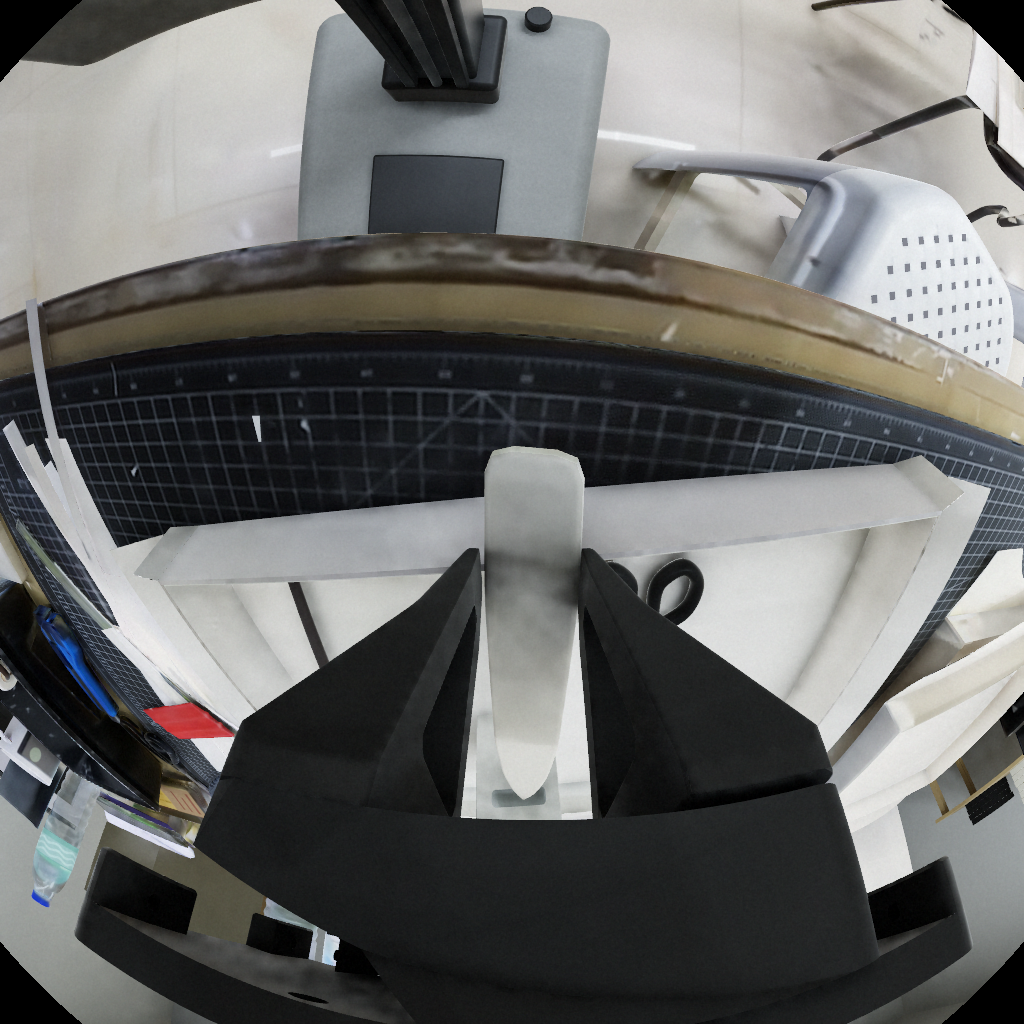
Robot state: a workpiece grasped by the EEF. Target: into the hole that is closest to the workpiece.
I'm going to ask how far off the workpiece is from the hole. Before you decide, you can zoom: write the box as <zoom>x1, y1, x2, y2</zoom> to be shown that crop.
<zoom>460, 700, 590, 830</zoom>
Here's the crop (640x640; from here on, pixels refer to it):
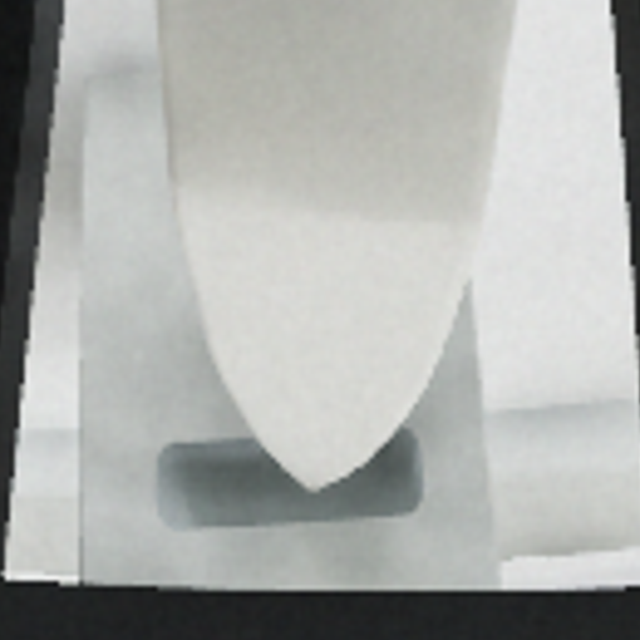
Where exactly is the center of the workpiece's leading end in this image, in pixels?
[314, 475]
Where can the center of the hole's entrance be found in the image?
[288, 479]
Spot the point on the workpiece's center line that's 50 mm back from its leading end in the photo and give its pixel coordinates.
[325, 266]
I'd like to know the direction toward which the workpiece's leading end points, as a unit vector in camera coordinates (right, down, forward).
[0.00, 0.83, 0.55]
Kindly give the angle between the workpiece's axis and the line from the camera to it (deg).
21°
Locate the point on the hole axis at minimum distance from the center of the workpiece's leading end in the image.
[288, 478]
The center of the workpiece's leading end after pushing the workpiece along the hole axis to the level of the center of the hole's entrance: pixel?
[315, 476]
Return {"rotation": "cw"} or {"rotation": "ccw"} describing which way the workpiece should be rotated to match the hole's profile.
{"rotation": "ccw"}
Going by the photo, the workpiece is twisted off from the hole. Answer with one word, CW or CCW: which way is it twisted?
CW
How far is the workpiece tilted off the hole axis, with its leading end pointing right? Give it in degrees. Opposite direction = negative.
-6
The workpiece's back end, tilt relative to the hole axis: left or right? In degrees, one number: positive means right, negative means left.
6
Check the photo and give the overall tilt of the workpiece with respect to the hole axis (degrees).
6°
